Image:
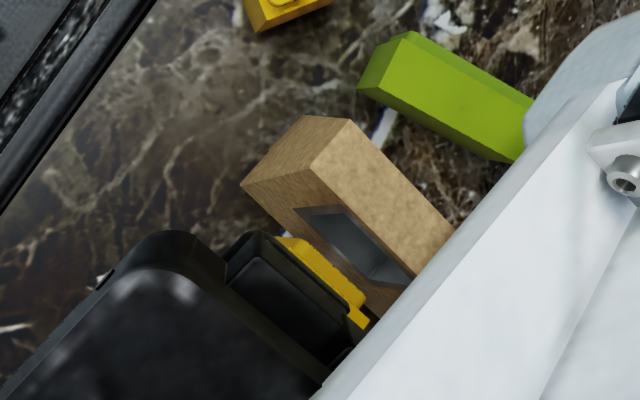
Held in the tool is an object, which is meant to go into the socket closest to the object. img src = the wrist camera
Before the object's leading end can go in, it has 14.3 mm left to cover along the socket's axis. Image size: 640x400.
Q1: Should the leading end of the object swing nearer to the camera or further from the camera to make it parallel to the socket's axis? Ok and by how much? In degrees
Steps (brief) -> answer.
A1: If it were straight, the object would be seen about 78° from end-on
It's seen about 79° from end-on
Its back end leans 79 - 78 = 1° further from the camera, so its leading end points nearer to the camera
Final answer: further, 1°

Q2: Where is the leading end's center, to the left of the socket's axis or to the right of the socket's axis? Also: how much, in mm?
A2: left, 5.8 mm

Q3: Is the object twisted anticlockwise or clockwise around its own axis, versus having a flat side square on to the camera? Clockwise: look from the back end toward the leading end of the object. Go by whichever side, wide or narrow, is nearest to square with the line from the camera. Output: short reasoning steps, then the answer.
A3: Across its leading end, its midline runs from [287, 236] to [350, 294]
Square to the camera, that would run from [284, 237] to [355, 294]
So it's rolled about 21° clockwise
Final answer: clockwise

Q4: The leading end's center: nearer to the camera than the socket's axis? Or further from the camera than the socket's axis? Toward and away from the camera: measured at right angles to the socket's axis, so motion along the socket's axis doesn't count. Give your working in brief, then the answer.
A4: Leading end at [319, 266], socket at [357, 249]
Gap along the axis ≈ 14.3 mm
Pushed straight in, it lands at [349, 229]
Its miss has a component of 10.1 px nearer to the camera
Scale that way ≈ 0.9 px/mm
Offset = 10.1 / 0.9 = 11.2 mm
Final answer: nearer
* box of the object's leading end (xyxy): [272, 235, 371, 300]
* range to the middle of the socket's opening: 19.6 cm
